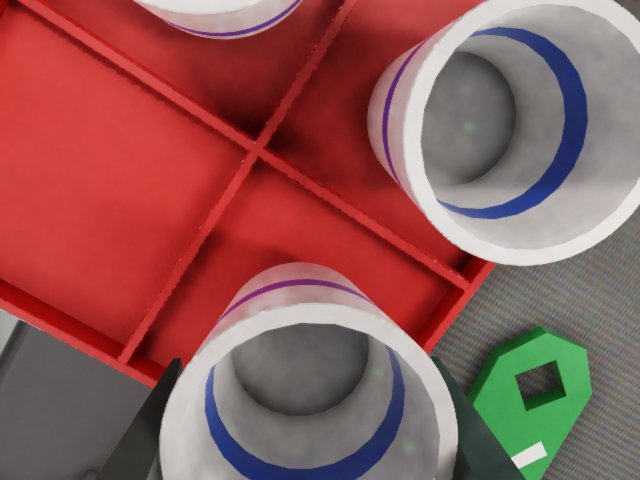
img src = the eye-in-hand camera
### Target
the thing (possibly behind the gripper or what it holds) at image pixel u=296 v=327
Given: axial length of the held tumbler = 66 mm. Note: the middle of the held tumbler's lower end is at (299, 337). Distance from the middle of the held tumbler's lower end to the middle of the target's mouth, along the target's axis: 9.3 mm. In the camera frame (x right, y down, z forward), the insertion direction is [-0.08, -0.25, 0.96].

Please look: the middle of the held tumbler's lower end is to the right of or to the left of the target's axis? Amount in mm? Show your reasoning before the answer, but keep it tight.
Leading end at (299, 337), target at (296, 327)
Gap along the axis ≈ 9.3 mm
Pushed straight in, it lands at (297, 324)
Its miss has a component of 1.3 px to the right
Scale that way ≈ 3.27 px/mm
Offset = 1.3 / 3.27 = 0.4 mm
=> 0.4 mm right

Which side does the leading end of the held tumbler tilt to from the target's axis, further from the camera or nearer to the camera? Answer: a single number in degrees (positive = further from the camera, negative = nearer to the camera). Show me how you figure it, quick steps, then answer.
If it were straight, the held tumbler would be seen about 24° from end-on
It's seen about 17° from end-on
Its back end leans 24 - 17 = 7° nearer to the camera, so its leading end points further from the camera
=> 7

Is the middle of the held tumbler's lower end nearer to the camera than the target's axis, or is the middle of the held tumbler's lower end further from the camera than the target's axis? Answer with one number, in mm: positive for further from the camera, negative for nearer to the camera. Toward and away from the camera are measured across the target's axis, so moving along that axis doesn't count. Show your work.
Leading end at (299, 337), target at (296, 327)
Gap along the axis ≈ 9.3 mm
Pushed straight in, it lands at (297, 324)
Its miss has a component of 3.2 px nearer to the camera
Scale that way ≈ 3.03 px/mm
Offset = 3.2 / 3.03 = 1.1 mm
=> -1.1

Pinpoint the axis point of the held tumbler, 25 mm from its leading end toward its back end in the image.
(302, 367)

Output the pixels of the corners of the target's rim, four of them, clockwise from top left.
(258, 156), (466, 291), (329, 473), (124, 364)

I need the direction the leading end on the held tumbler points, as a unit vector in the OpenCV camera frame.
[-0.07, -0.12, 0.99]

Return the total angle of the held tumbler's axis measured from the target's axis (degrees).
7
